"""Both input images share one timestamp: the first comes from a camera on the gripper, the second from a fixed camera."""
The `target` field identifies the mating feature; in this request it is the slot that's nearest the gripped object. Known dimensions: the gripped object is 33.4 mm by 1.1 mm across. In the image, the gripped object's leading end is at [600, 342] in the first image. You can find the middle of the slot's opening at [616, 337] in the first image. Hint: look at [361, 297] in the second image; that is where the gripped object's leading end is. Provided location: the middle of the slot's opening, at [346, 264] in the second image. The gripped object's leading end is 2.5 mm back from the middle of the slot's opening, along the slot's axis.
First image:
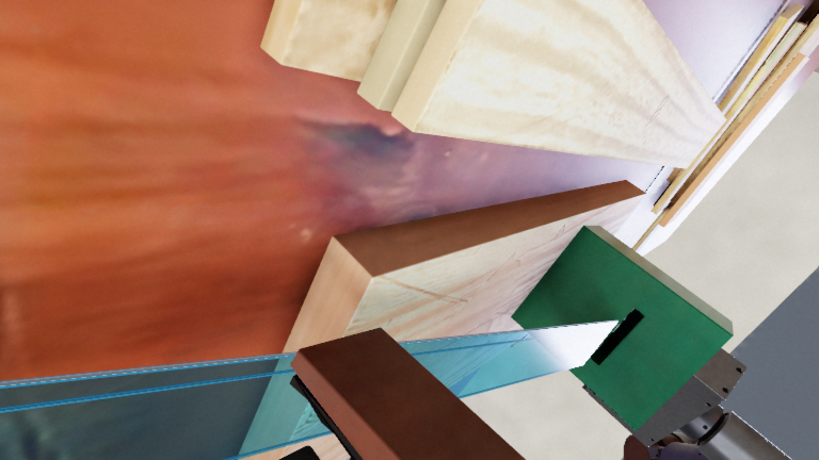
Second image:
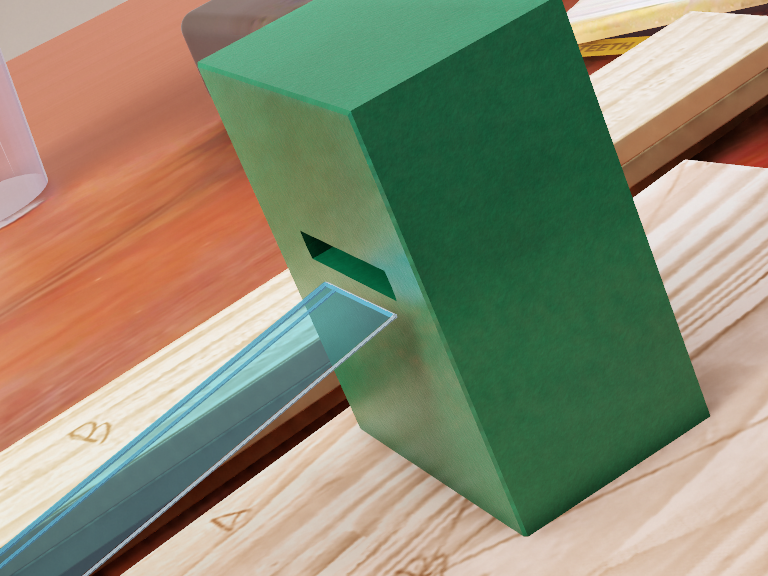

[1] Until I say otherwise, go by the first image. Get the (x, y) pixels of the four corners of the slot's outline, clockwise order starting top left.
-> [634, 307], [645, 315], [598, 365], [589, 357]
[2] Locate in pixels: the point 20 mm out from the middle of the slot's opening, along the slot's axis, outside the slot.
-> [609, 344]
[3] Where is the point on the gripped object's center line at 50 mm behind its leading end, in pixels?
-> [564, 349]
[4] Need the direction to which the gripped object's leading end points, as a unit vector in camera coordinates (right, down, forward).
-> [0.65, 0.11, 0.75]
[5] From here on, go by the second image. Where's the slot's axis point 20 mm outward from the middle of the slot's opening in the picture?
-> [259, 315]
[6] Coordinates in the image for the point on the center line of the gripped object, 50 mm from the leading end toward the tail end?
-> [156, 467]
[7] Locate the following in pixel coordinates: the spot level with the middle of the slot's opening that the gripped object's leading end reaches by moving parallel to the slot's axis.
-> [371, 291]
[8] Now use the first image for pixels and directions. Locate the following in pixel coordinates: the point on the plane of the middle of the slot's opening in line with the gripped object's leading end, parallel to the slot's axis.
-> [601, 342]
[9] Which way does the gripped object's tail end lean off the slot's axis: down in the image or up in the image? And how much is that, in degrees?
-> Up, 6 deg
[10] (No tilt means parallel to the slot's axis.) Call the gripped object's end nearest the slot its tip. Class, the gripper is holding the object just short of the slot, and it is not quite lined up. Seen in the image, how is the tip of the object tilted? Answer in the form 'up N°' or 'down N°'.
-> down 6°
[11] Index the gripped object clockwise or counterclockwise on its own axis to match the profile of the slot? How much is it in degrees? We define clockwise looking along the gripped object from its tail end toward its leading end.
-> Clockwise, 3 deg
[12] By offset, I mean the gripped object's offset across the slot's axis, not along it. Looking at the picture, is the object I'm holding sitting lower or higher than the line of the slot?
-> lower
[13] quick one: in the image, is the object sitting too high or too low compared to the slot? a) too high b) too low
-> b
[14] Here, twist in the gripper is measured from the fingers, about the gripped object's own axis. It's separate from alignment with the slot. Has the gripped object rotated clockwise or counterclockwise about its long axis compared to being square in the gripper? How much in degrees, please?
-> Counterclockwise, 1 deg
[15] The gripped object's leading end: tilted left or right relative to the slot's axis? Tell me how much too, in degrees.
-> Right, 8 deg
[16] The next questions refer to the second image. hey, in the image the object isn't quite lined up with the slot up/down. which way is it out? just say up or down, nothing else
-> down
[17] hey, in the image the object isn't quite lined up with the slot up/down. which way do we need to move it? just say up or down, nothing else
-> up
